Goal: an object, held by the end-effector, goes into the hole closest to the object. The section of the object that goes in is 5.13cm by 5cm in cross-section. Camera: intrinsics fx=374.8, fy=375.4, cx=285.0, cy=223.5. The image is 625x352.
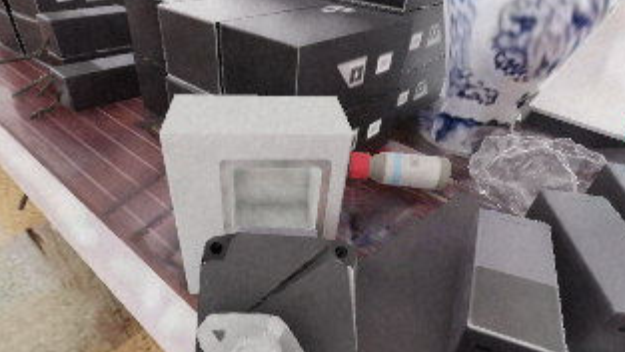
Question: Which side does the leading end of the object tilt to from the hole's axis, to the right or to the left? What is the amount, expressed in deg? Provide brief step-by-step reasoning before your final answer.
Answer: Leading end at (275, 250)
10 mm back along its center line: (274, 262)
If it were straight, that would be at (275, 261)
The difference has a component of 1.2 px to the left
At about 1.52 px/mm, that's 1.2 / 1.52 = 0.8 mm
Its tail end leans asin(0.8 / 10) = 5° that way, so its leading end points to the right
Answer: right, 5°
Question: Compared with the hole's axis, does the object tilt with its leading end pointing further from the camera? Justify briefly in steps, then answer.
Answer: If it were straight, the object would be seen about 44° from end-on
It's seen about 49° from end-on
Its tail end leans 49 - 44 = 5° further from the camera, so its leading end points nearer to the camera
Answer: no
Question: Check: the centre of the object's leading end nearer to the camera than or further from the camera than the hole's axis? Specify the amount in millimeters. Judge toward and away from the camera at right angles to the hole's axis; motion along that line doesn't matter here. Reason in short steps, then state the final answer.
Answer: Leading end at (275, 250), hole at (275, 204)
Gap along the axis ≈ 8.7 mm
Pushed straight in, it lands at (274, 242)
Its miss has a component of 37.8 px further from the camera
Scale that way ≈ 1.15 px/mm
Offset = 37.8 / 1.15 = 32.9 mm
Answer: further, 32.9 mm
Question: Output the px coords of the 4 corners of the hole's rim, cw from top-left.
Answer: (228, 167), (322, 167), (314, 235), (233, 236)
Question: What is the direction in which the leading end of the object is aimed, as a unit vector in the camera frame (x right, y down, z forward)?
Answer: [0.00, -0.71, 0.71]
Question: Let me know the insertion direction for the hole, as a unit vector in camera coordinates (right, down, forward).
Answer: [-0.07, -0.64, 0.76]
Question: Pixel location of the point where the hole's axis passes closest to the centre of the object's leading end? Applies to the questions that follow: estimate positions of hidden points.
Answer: (275, 212)
